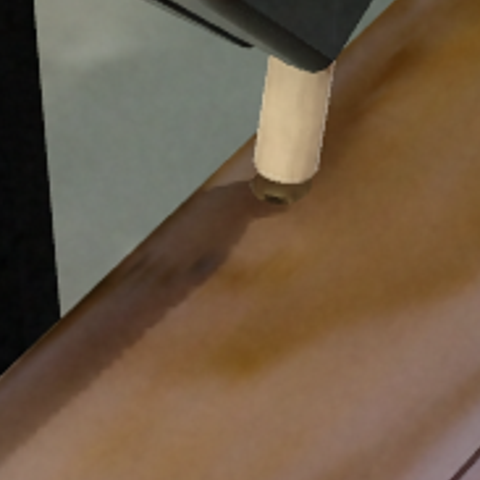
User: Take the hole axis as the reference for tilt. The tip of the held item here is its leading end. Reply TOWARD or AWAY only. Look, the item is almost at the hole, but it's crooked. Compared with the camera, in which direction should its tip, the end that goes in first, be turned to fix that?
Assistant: AWAY

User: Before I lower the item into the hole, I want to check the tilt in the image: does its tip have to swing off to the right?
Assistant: Yes

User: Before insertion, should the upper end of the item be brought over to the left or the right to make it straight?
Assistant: left
